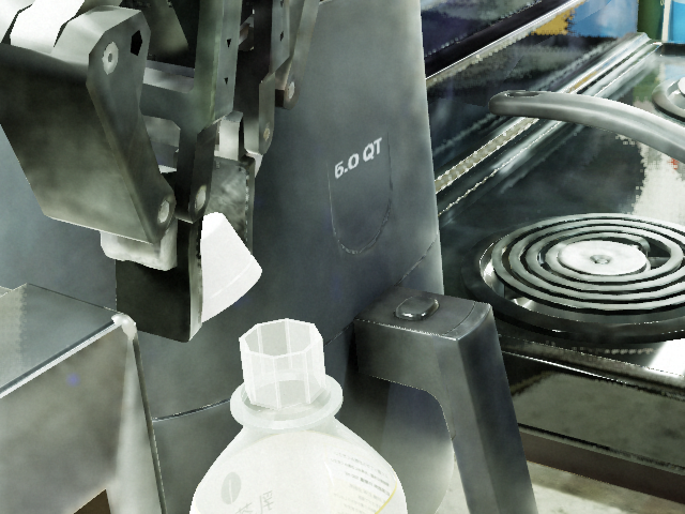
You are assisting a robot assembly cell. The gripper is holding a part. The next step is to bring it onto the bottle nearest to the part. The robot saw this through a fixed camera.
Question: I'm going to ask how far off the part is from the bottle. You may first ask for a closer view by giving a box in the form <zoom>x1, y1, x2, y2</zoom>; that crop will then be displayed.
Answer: <zoom>120, 160, 420, 460</zoom>
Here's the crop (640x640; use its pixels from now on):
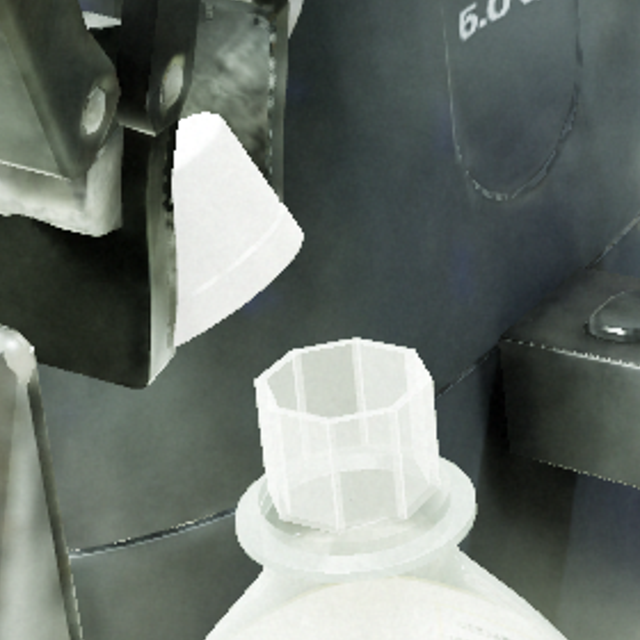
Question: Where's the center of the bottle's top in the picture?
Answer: (342, 379)
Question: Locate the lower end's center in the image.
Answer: (209, 295)
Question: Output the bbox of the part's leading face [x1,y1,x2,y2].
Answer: [114, 230, 303, 363]
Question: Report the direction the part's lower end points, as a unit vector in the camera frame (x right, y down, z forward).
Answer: [0.52, 0.81, 0.27]
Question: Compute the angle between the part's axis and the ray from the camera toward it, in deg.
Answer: 76
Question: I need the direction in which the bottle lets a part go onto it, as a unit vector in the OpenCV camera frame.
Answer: [0.07, 0.91, 0.41]
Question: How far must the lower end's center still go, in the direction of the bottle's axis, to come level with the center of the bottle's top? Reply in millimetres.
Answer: 15 mm
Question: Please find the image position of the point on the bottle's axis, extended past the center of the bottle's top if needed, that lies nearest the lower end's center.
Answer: (332, 277)
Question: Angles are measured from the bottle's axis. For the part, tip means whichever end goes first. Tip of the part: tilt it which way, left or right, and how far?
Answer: 26° to the left
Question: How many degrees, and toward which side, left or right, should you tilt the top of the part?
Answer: 26 degrees, right
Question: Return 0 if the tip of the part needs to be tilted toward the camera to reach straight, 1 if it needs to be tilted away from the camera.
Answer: 1
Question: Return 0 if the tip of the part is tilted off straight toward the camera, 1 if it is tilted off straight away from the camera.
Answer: 0
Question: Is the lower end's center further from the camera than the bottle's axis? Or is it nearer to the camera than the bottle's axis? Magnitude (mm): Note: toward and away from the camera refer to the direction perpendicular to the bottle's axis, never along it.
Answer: 1 mm nearer
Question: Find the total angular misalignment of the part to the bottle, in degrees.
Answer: 28
